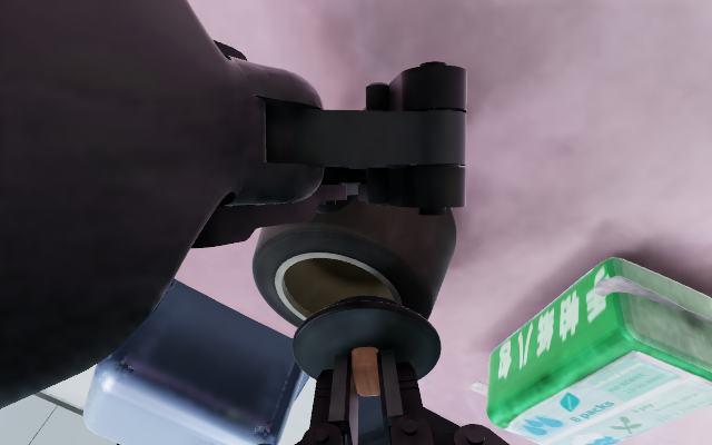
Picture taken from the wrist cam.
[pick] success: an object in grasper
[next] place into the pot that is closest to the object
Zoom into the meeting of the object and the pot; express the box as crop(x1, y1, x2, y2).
crop(260, 105, 600, 445)
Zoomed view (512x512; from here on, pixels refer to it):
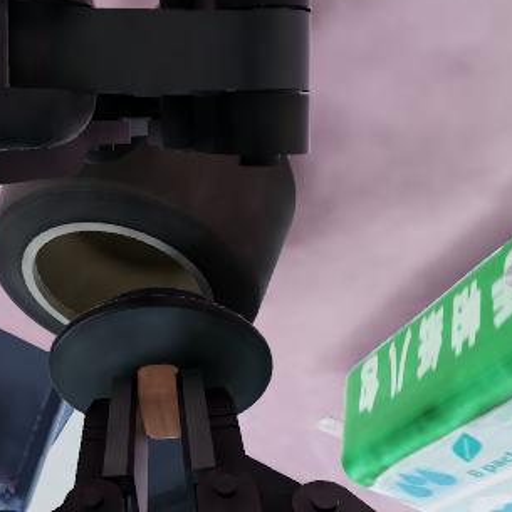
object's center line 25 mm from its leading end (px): [159, 414]
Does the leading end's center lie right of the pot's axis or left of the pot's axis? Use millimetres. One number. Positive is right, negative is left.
15.9
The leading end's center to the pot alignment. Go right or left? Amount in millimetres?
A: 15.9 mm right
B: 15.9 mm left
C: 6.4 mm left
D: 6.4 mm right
B
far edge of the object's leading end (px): [147, 376]
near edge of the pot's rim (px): [130, 236]
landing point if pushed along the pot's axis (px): [170, 296]
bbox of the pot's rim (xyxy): [32, 230, 203, 343]
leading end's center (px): [160, 334]
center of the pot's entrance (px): [116, 291]
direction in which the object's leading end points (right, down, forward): [0.02, -0.65, 0.76]
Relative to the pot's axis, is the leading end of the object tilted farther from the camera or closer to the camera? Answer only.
farther
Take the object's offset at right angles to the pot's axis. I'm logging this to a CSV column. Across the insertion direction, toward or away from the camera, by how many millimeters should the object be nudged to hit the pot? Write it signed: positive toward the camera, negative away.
-5.6
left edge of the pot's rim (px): [31, 265]
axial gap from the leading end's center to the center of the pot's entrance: 13.8 mm
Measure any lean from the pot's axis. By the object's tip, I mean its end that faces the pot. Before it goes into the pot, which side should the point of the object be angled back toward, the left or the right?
It should be angled back toward the right.
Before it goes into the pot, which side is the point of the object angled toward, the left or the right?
It's angled toward the left.
